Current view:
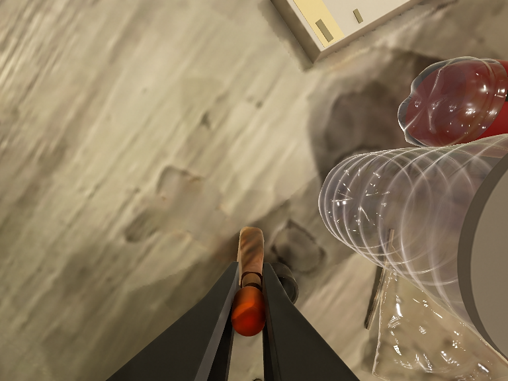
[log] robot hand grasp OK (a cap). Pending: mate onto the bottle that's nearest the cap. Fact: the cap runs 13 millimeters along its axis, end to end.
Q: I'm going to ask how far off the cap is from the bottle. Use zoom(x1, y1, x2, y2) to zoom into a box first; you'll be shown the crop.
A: zoom(190, 260, 290, 360)
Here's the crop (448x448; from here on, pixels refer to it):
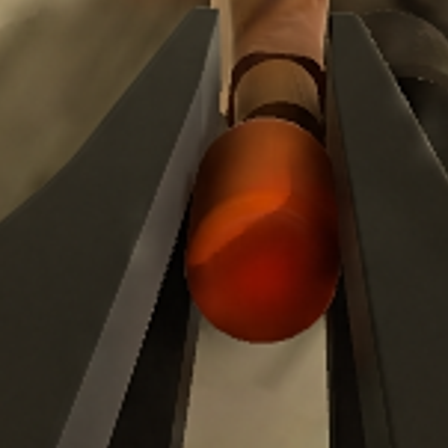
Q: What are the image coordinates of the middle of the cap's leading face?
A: [266, 181]
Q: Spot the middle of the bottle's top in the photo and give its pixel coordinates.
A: [279, 145]
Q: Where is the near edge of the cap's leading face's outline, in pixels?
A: [262, 112]
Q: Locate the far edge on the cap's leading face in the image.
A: [270, 251]
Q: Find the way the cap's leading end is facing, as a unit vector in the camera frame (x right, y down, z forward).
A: [0.00, -0.02, 1.00]
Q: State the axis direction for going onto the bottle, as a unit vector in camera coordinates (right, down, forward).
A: [-0.05, -0.08, 1.00]
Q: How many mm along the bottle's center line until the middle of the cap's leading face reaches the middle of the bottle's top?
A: 11.5 mm
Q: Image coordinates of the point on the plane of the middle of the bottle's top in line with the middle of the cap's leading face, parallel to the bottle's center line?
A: [263, 115]
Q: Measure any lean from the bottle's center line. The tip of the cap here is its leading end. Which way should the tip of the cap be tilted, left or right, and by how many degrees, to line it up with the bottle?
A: Left, 3 degrees
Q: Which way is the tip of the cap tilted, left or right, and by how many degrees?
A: Right, 3 degrees
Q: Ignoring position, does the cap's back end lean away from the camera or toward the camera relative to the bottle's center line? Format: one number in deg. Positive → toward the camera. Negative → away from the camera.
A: 3
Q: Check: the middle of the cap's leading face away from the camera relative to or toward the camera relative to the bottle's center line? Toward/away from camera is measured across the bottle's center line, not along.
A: toward
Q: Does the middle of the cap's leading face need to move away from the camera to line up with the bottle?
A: yes
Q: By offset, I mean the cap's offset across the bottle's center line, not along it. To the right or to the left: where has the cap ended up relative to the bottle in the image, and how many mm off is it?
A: To the left, 1.5 mm
